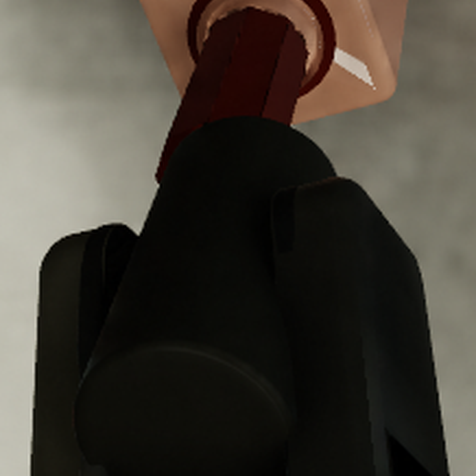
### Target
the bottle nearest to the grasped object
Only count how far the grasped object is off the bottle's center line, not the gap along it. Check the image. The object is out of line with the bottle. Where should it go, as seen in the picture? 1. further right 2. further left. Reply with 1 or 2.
2
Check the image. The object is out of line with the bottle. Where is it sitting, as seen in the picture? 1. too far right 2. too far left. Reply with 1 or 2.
1
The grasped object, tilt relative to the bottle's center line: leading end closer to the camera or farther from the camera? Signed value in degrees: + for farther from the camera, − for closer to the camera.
1
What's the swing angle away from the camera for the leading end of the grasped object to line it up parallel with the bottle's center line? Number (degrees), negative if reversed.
-1
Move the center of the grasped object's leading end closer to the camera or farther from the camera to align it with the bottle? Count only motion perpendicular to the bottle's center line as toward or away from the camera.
Farther
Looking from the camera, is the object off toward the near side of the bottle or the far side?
Near side
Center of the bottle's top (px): (215, 176)
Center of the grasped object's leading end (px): (252, 193)
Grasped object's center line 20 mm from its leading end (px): (216, 319)
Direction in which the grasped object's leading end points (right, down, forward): [0.18, -0.44, 0.88]
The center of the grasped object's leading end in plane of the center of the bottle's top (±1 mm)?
No
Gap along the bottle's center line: 10.5 mm
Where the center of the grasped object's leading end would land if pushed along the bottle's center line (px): (267, 138)
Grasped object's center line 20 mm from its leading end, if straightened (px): (216, 322)
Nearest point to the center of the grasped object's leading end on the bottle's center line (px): (197, 232)
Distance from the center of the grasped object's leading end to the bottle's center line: 7.2 mm
